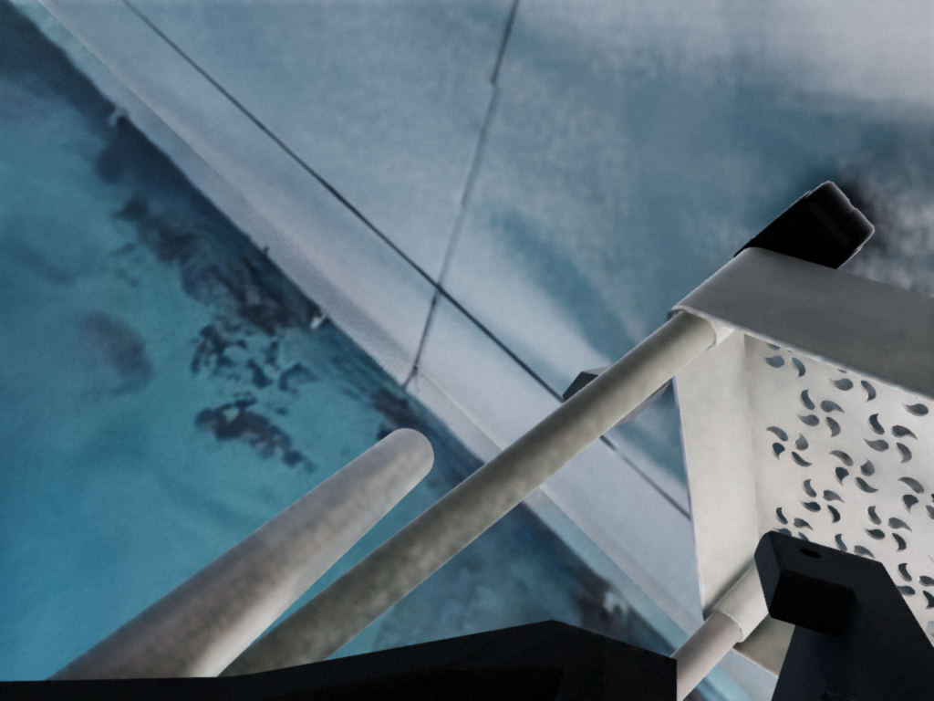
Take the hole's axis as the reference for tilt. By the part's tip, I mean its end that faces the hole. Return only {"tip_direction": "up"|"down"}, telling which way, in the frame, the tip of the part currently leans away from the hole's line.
{"tip_direction": "up"}
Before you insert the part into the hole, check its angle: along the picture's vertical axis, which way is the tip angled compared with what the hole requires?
Up
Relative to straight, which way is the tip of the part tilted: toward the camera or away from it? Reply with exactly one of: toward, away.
away
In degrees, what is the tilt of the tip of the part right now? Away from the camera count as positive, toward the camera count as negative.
+10°
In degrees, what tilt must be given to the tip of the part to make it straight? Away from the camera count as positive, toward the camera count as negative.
-10°
